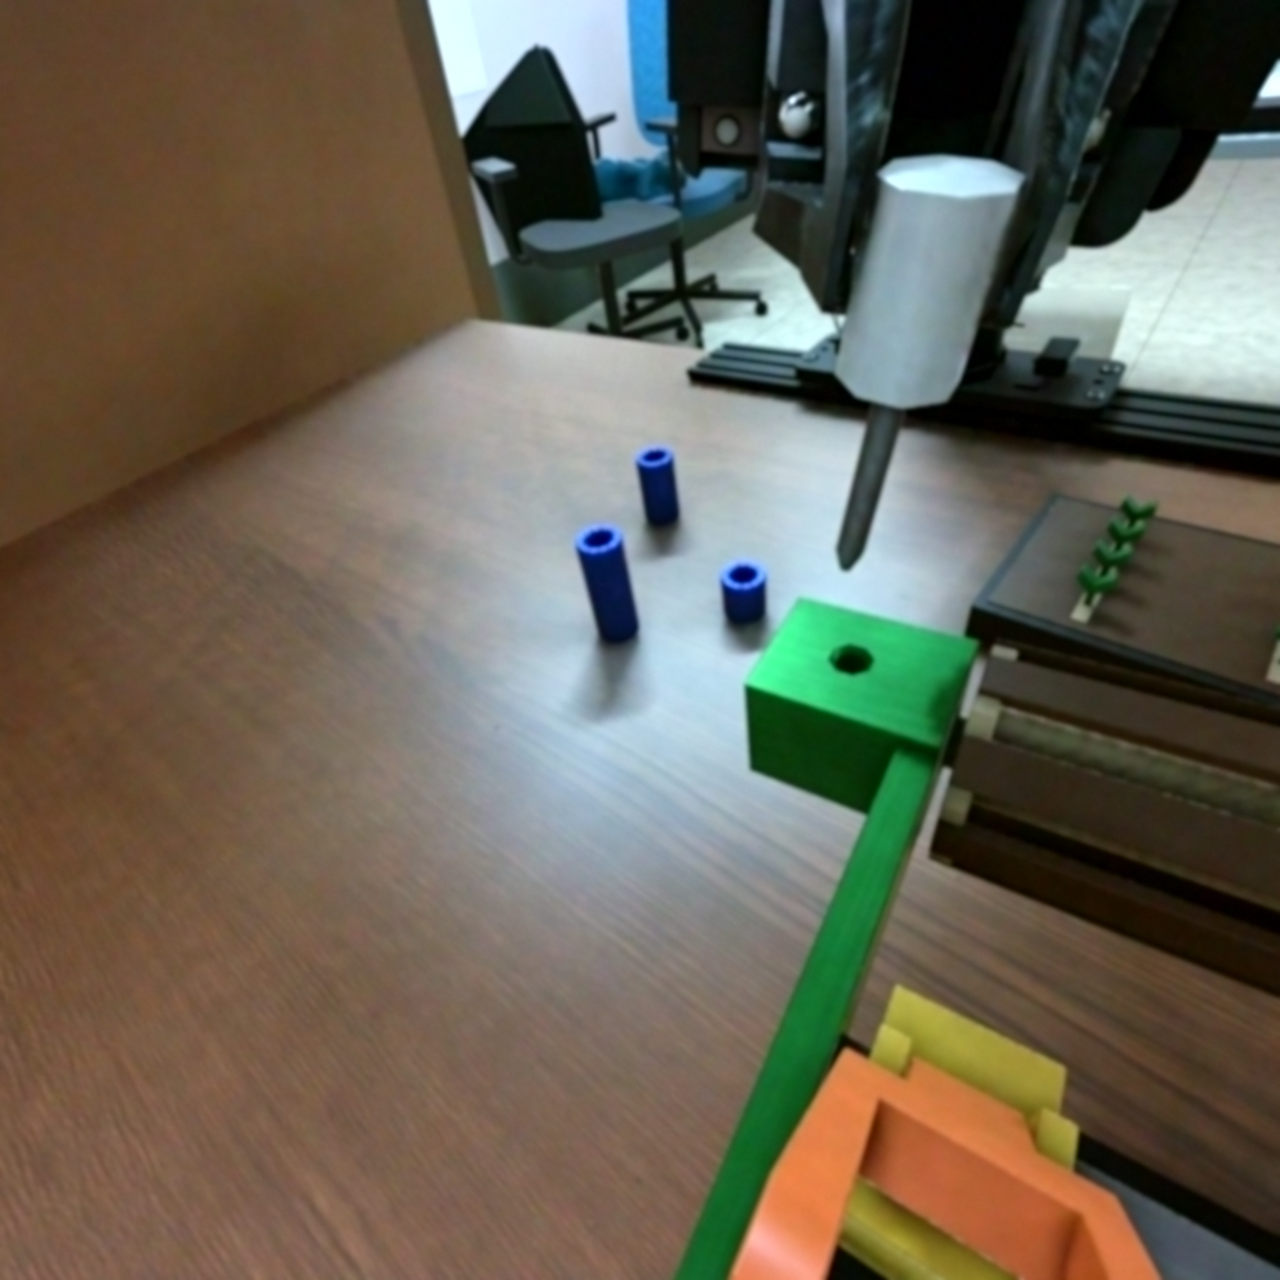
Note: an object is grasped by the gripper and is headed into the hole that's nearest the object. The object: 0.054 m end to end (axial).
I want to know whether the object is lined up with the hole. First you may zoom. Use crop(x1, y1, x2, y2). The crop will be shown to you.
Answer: crop(570, 250, 1030, 710)
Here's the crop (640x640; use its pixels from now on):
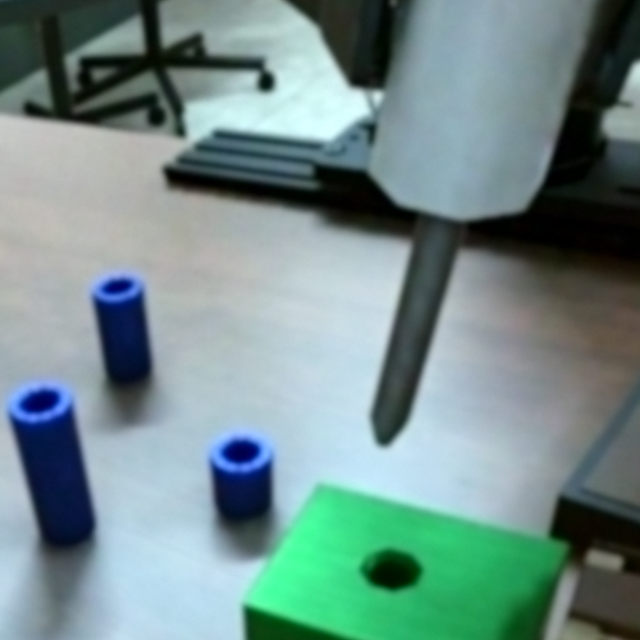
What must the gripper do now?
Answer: Swing the object's back end 8° left and 2° farther from the camera, pivoting on its leading end. Shift the object 2 mm right and 6 mm farther from the camera. Then slide it straight in.
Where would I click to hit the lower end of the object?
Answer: (382, 444)
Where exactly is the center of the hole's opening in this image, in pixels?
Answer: (390, 569)
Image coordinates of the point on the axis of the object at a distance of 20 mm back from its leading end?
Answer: (422, 294)
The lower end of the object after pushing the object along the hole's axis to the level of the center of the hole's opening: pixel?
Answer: (371, 599)
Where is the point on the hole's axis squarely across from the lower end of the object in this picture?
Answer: (404, 414)
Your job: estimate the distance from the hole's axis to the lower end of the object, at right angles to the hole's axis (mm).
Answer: 6
